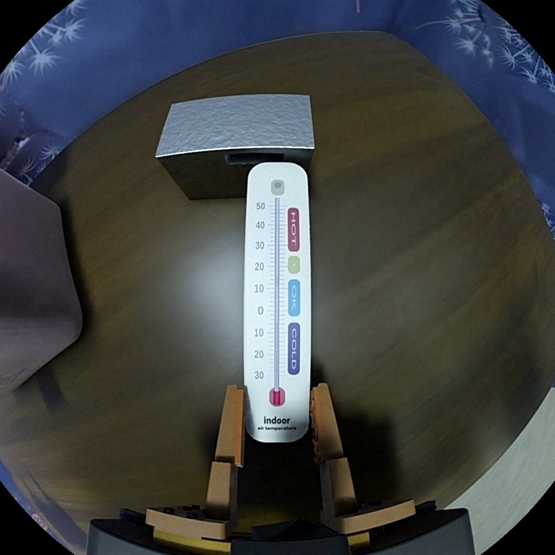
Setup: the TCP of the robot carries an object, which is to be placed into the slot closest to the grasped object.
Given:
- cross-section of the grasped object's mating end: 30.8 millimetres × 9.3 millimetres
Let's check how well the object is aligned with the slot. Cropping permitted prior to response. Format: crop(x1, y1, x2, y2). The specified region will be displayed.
crop(90, 90, 350, 350)
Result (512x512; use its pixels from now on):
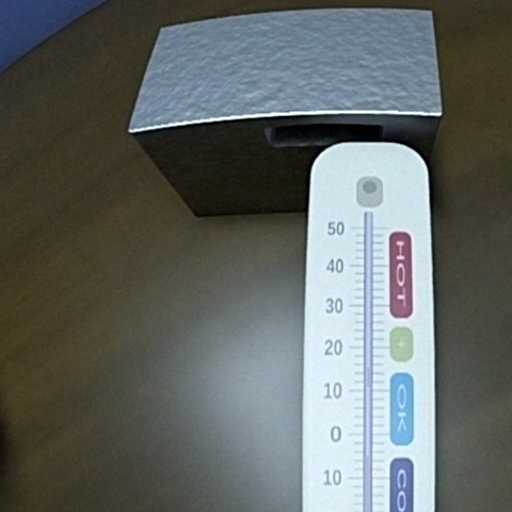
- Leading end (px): x=369, y=149
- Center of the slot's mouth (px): x=324, y=134
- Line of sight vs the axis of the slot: 54 deg
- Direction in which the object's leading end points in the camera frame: [0.00, -0.99, 0.12]
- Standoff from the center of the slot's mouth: 2.8 mm
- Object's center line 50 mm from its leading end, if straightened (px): x=368, y=324
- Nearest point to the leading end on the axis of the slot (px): x=324, y=142
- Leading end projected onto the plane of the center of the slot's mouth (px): x=369, y=141
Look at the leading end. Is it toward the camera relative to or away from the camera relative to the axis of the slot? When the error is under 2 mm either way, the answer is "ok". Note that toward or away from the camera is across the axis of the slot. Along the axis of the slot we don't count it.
Away
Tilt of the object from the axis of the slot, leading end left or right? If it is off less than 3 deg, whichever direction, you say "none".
none
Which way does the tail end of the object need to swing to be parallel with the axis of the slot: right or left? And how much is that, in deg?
0 deg
